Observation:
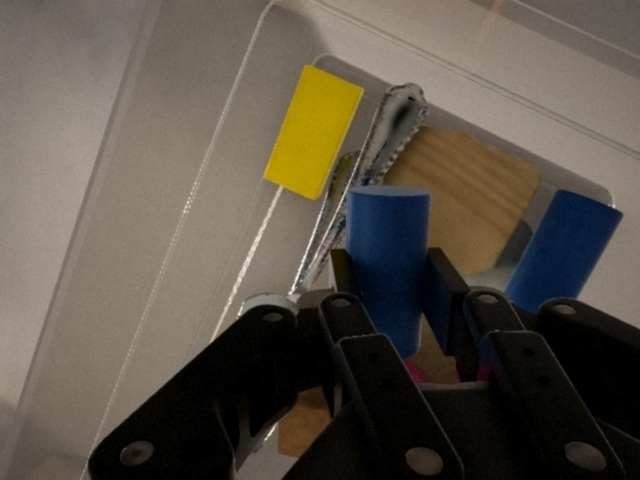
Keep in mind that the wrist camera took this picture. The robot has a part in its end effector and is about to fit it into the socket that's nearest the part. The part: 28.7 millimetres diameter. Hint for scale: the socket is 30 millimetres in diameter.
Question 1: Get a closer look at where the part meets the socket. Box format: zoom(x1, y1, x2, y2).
zoom(250, 150, 540, 440)
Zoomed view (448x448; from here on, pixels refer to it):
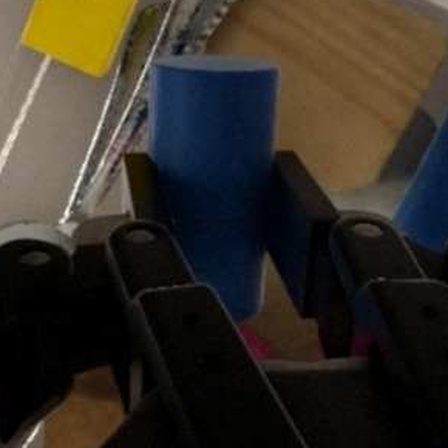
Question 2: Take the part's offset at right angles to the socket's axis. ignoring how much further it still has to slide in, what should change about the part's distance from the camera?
make it closer
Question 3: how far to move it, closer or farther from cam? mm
closer, 2.0 mm
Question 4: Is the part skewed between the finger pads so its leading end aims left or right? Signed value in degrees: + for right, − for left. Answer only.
-1.4
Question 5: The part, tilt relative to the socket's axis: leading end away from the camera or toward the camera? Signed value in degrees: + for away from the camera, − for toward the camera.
0.8
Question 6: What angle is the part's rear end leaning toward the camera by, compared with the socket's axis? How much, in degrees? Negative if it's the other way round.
0.8
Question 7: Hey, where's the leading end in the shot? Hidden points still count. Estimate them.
[201, 300]
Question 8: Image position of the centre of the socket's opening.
[198, 348]
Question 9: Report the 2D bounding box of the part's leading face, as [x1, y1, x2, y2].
[142, 275, 262, 329]
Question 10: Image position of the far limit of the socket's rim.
[200, 320]
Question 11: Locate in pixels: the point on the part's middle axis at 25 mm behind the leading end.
[207, 201]
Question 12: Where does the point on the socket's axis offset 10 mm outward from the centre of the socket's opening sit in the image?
[200, 310]
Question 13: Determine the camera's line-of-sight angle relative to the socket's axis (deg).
61.5
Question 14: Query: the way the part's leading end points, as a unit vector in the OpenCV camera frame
[-0.02, 0.97, 0.24]
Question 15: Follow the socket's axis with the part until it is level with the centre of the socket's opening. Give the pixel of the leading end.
[199, 344]
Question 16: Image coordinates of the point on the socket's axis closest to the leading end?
[201, 303]
